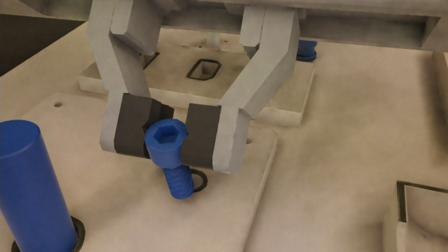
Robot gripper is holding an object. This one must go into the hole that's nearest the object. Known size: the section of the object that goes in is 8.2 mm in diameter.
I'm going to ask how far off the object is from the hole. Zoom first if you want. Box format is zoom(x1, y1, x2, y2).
zoom(110, 102, 260, 252)
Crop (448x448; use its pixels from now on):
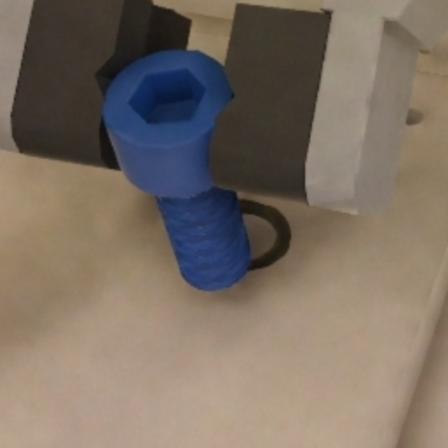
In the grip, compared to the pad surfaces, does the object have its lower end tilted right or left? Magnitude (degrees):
0 degrees
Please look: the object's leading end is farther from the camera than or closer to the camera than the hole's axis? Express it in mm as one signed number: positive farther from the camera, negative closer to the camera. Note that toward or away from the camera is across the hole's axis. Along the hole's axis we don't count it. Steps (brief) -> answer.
Lower end at (216, 263), hole at (239, 235)
Gap along the axis ≈ 4.0 mm
Pushed straight in, it lands at (219, 287)
Its miss has a component of 50.3 px closer to the camera
Scale that way ≈ 6.1 px/mm
Offset = 50.3 / 6.1 = 8.2 mm
=> -8.2
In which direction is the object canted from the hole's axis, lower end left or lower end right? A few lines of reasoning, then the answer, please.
Lower end at (216, 263)
20 mm back along its center line: (183, 150)
If it were straight, that would be at (203, 124)
The difference has a component of 21.5 px left
At about 9.92 px/mm, that's 21.5 / 9.92 = 2.2 mm
Its upper end leans asin(2.2 / 20) = 6° that way, so its lower end points right
=> right
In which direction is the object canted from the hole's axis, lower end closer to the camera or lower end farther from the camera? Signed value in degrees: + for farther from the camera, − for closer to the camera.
+10
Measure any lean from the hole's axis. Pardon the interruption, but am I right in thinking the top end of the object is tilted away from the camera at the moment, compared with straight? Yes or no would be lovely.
No
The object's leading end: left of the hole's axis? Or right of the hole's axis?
left
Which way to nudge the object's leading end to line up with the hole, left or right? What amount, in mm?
2.9 mm right
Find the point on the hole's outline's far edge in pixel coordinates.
(237, 209)
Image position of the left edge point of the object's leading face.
(180, 269)
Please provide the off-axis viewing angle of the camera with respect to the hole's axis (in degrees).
46
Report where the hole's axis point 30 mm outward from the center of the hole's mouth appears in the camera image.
(223, 29)
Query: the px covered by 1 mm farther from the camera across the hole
5.8
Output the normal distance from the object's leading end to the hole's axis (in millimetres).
8.7
